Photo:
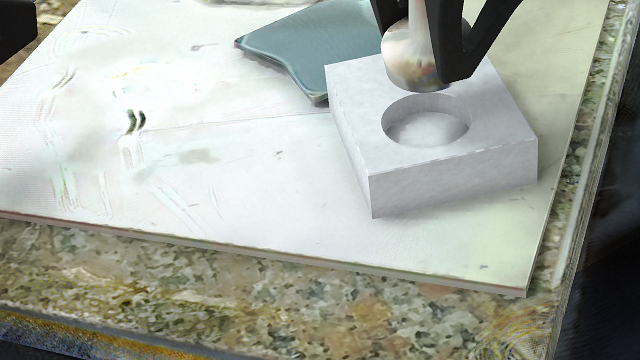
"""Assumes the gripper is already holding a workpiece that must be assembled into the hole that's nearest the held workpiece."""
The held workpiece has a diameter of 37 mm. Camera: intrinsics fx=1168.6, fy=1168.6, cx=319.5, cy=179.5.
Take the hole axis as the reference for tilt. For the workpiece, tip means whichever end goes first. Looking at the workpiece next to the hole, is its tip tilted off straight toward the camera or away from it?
Its tip is tilted off away from the camera.
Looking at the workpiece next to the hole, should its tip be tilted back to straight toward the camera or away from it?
Its tip should be tilted back toward the camera.
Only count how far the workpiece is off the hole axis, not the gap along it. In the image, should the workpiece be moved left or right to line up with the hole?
Left
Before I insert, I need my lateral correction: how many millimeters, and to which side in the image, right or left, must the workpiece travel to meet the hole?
3.2 mm, left
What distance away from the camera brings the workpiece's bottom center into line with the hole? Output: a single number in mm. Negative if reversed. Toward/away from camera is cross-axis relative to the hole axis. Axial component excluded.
-2.3
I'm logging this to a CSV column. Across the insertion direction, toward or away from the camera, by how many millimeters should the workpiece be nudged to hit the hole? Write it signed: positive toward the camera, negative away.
2.3
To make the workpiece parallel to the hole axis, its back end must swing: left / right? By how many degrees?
right, 6 degrees
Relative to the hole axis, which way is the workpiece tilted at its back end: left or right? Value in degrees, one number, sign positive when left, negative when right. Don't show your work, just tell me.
6
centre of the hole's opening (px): [426, 119]
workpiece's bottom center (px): [431, 63]
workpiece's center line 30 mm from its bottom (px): [419, 5]
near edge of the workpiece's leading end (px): [433, 93]
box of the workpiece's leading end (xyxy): [386, 33, 476, 94]
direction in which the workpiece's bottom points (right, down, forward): [0.22, 0.68, 0.70]
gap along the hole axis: 27.0 mm
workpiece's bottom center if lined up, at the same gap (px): [423, 67]
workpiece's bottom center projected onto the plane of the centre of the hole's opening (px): [433, 115]
